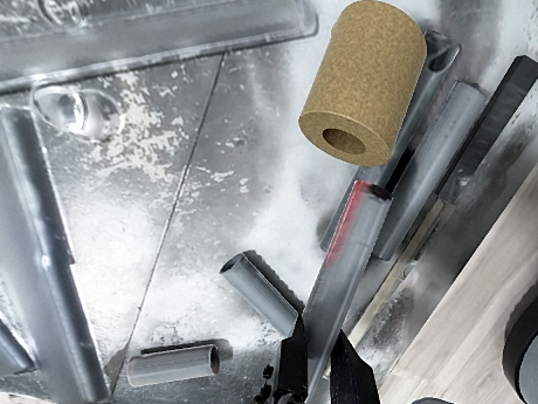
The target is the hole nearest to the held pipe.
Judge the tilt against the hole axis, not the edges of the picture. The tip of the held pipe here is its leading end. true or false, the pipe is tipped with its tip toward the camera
true
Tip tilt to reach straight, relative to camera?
5° away from the camera.
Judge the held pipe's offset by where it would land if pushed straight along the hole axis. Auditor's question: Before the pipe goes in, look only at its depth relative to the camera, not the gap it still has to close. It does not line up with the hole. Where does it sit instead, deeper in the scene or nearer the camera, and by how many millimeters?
Deeper in the scene, 7.4 mm
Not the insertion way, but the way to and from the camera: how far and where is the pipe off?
7.4 mm too far from the camera
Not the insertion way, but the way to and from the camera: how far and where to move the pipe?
7.4 mm closer to the camera
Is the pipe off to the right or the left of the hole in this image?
The right
